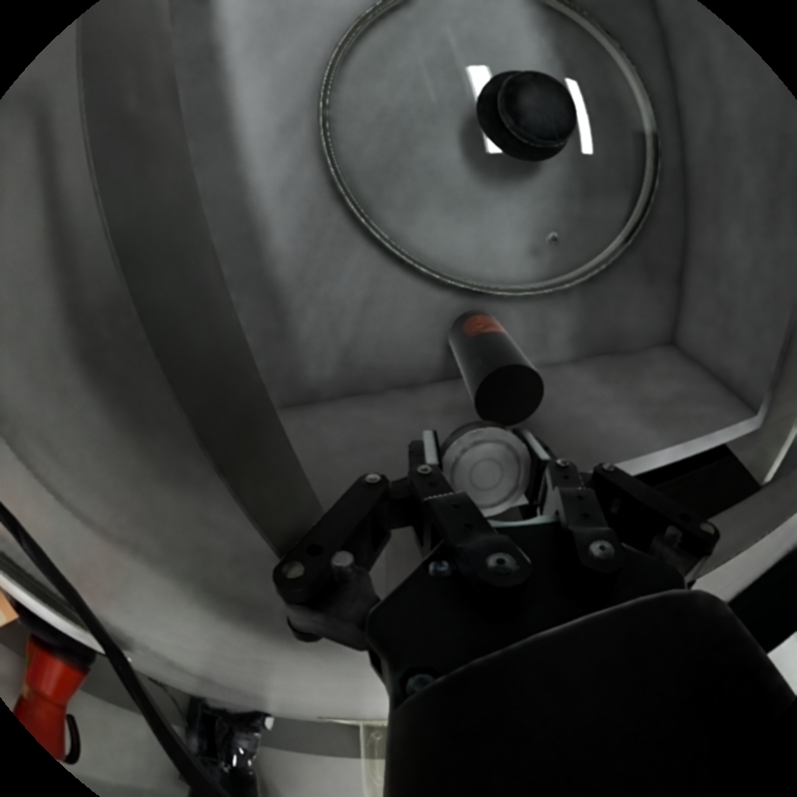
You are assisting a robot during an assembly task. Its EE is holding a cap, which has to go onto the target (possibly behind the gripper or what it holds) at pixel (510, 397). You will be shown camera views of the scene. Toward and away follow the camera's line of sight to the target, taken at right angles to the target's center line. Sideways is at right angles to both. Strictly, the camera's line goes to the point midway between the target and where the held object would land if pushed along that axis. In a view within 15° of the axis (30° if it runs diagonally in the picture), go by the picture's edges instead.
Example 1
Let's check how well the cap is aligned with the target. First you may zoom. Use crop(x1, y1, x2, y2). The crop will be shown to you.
crop(350, 340, 610, 600)
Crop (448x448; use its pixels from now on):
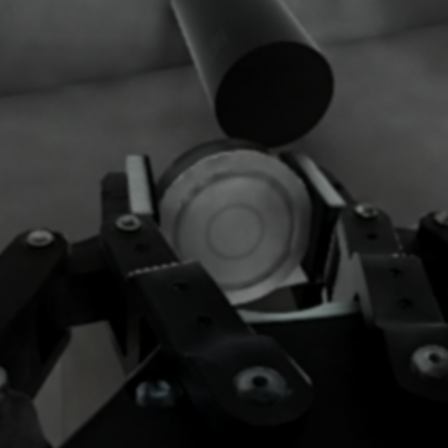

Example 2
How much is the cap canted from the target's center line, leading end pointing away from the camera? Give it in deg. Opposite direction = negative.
22

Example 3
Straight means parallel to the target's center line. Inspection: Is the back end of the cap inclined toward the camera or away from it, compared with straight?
The back end is inclined 22° toward the camera.
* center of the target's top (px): [275, 98]
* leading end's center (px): [224, 213]
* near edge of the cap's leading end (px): [190, 148]
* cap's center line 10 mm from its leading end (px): [233, 227]
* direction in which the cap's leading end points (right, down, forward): [0.01, -0.17, 0.99]
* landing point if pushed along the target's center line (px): [196, 124]
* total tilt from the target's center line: 24 degrees
